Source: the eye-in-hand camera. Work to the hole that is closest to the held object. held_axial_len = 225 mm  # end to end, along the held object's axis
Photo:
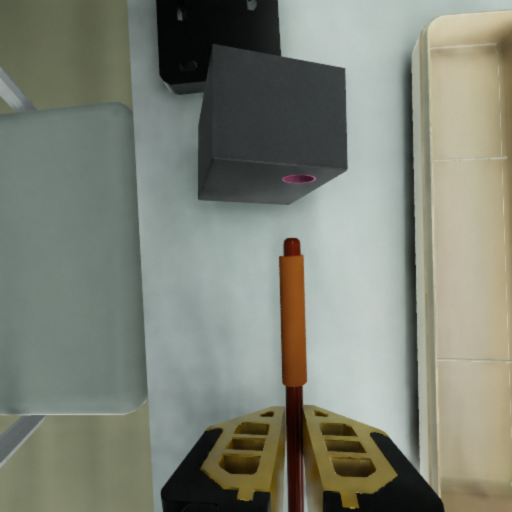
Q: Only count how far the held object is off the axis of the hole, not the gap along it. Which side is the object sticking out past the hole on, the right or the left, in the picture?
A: left
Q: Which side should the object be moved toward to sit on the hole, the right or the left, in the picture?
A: right
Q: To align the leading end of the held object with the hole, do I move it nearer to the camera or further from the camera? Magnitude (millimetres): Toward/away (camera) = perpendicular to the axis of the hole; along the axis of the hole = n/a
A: 3.6 mm nearer
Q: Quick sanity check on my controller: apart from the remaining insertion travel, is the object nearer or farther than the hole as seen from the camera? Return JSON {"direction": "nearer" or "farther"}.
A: {"direction": "farther"}
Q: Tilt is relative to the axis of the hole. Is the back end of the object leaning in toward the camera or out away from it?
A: away
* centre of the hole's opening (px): (298, 179)
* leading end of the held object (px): (291, 237)
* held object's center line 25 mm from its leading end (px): (292, 298)
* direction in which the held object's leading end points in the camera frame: [-0.02, -1.00, 0.00]
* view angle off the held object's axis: 87°
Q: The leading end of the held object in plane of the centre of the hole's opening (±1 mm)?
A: no
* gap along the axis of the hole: 23.4 mm
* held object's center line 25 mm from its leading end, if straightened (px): (292, 298)
